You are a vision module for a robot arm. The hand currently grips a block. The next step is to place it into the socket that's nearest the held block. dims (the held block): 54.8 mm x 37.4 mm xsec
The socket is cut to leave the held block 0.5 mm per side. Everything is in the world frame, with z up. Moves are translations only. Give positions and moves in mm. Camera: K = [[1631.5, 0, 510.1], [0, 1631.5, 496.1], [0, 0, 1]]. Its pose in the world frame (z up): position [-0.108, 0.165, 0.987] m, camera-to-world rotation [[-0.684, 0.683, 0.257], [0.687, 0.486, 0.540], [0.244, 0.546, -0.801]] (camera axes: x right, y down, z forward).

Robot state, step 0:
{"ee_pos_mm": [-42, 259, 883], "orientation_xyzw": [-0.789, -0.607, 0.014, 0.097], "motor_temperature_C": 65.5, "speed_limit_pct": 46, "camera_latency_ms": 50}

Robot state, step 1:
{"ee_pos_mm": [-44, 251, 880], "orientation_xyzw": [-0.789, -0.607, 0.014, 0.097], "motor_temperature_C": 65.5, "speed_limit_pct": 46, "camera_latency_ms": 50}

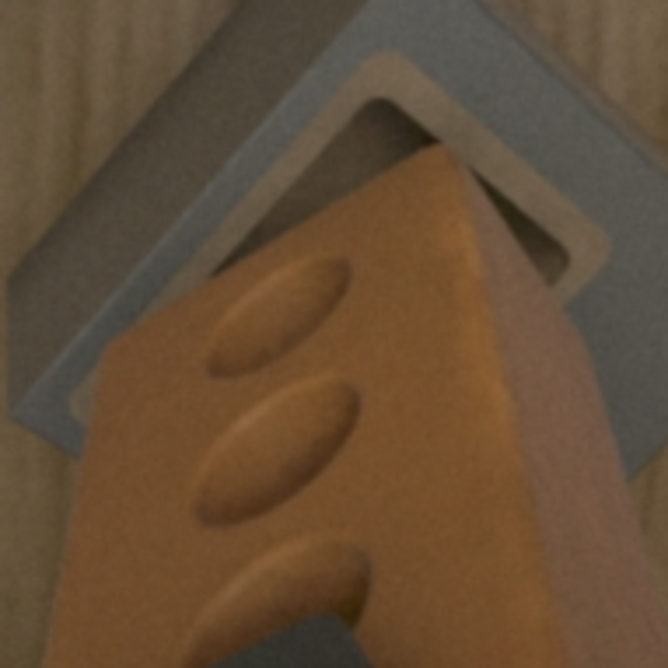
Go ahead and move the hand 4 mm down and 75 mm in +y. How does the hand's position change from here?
[0, 75, -4]
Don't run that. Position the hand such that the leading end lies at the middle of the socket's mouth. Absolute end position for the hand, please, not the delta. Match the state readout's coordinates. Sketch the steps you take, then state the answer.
Now at [-44, 251, 880]
Move by [0, 1, -6]
x: -44 + 0 = -44
y: 251 + 1 = 252
z: 880 - 6 = 874
Answer: [-44, 252, 874]
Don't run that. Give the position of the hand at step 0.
[-42, 259, 883]
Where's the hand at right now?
[-44, 251, 880]
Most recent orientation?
[-0.789, -0.607, 0.014, 0.097]
